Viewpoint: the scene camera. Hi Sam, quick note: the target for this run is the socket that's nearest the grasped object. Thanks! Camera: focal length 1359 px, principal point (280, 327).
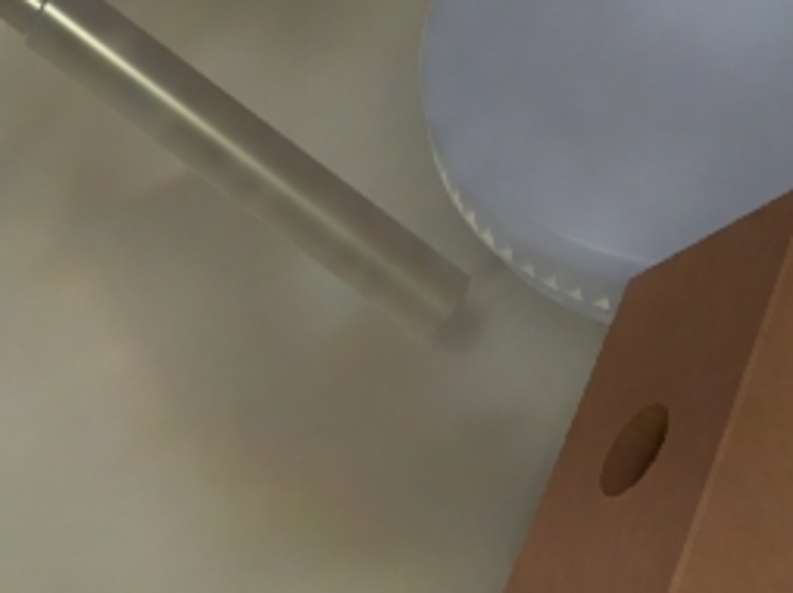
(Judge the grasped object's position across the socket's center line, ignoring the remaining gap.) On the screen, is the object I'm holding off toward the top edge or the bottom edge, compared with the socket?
top
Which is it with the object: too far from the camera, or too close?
Too far from the camera, 2.5 mm.
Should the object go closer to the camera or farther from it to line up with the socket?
Closer
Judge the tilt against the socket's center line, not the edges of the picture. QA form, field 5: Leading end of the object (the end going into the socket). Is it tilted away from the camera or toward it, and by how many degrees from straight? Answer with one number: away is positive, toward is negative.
-3°
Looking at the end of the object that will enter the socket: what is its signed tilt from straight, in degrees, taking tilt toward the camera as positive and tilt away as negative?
3°
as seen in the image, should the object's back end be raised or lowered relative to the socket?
it should be lowered.
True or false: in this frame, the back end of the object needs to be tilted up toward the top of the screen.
False
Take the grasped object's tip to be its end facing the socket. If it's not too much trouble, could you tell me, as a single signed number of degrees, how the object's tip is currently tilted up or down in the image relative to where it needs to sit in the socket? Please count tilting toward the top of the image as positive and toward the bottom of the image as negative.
-5°
